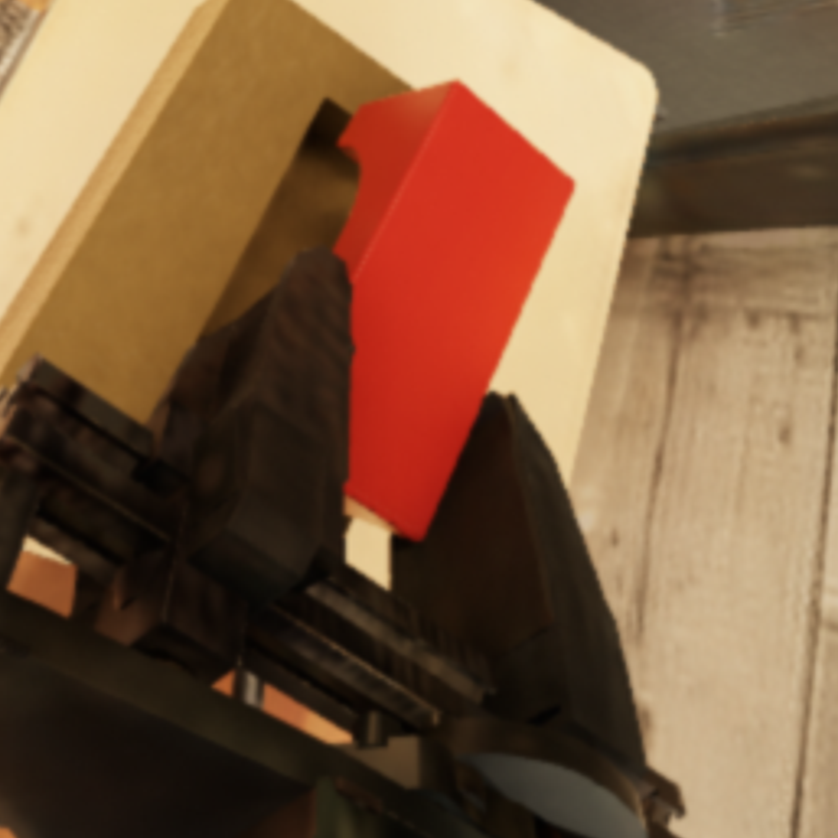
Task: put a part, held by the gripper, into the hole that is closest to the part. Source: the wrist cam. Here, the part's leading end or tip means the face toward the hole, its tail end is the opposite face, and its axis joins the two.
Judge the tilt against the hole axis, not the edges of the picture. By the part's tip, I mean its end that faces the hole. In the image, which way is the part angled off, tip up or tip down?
Tip up
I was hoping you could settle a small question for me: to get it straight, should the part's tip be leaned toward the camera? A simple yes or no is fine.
No
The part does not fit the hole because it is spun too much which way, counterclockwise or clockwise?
clockwise
